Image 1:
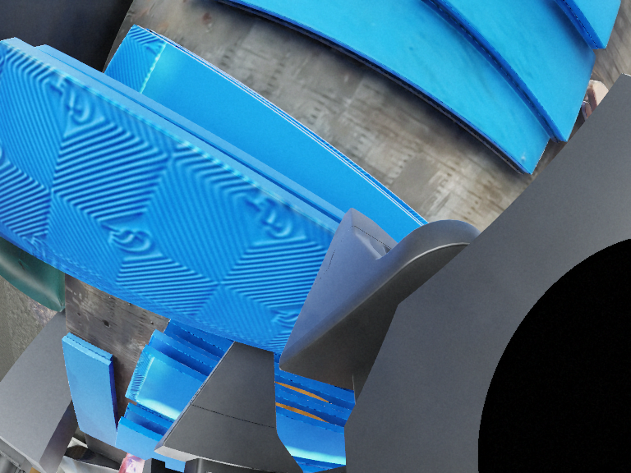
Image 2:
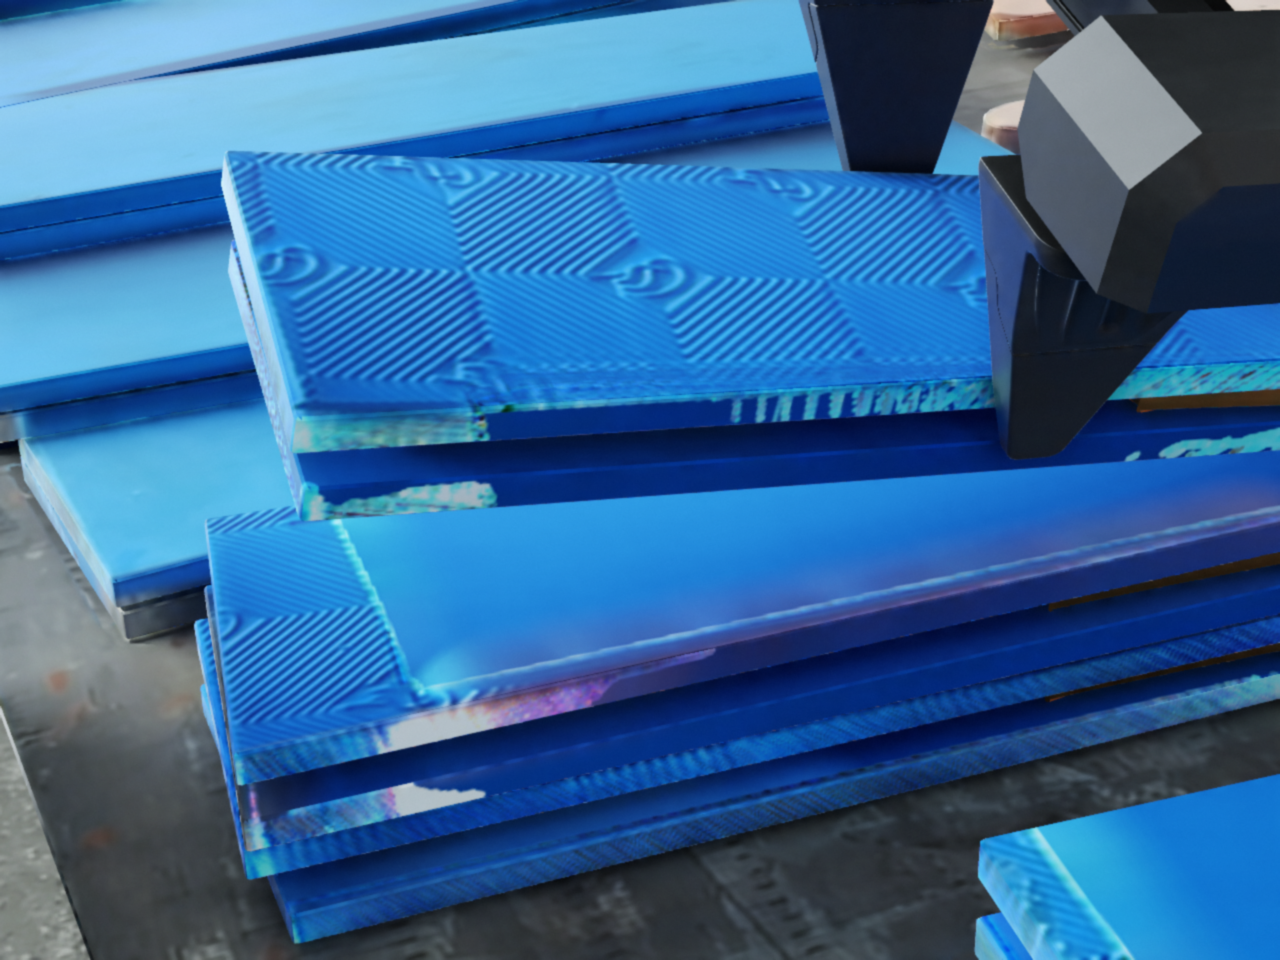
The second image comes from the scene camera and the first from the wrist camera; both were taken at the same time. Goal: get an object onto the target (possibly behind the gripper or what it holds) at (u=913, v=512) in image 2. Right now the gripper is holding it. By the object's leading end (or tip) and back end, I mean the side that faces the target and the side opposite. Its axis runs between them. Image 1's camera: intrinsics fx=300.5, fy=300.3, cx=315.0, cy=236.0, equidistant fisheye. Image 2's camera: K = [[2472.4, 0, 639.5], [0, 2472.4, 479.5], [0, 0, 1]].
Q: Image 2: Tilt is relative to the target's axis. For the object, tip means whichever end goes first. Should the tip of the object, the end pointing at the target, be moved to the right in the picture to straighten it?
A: Yes
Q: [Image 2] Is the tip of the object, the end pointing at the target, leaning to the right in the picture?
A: No
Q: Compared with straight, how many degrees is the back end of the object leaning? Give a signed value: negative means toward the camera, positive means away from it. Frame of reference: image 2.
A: -4°
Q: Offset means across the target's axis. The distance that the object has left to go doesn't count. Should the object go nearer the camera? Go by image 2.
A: No
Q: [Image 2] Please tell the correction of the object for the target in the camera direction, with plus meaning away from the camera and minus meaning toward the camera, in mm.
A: +1.0 mm
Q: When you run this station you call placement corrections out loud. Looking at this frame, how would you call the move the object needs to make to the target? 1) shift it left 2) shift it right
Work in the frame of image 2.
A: 1
